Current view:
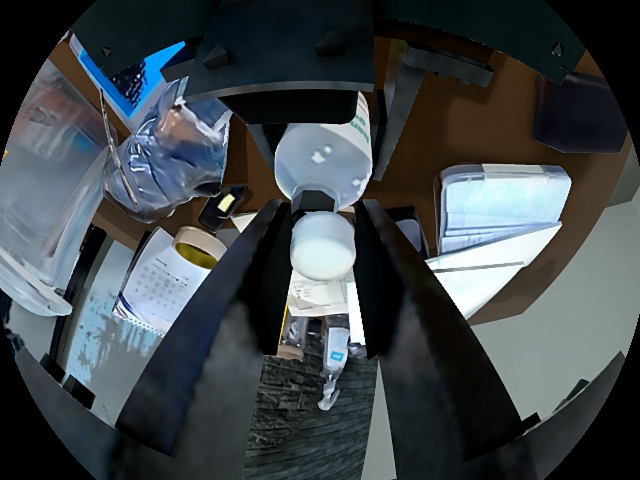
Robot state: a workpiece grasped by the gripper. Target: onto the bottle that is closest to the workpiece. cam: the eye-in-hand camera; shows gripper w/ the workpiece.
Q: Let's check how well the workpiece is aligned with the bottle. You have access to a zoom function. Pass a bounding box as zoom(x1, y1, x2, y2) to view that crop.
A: zoom(280, 160, 410, 290)
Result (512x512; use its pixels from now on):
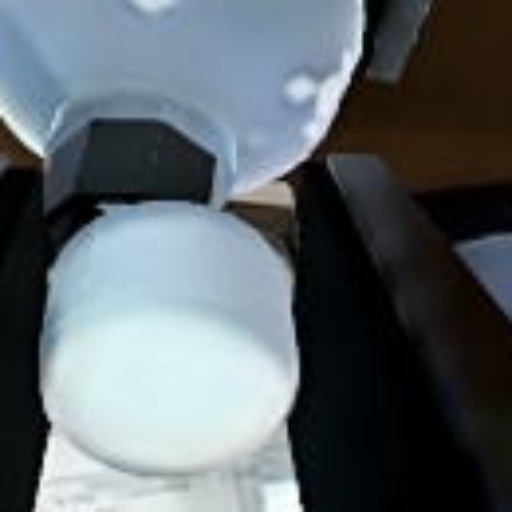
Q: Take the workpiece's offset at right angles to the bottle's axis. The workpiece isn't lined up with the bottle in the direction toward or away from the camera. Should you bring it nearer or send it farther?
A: Nearer
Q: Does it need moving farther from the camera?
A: No.
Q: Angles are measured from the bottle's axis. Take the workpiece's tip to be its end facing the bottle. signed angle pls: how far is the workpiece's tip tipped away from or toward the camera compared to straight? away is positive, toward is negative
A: +17°
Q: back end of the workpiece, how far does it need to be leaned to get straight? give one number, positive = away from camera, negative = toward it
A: +17°
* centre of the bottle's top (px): x=122, y=251
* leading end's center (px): x=168, y=301
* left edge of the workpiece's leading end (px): x=48, y=286
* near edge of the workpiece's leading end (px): x=185, y=201
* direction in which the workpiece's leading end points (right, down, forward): [0.02, -0.65, 0.76]
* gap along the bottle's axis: 4.0 mm
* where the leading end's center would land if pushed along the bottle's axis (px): x=173, y=266
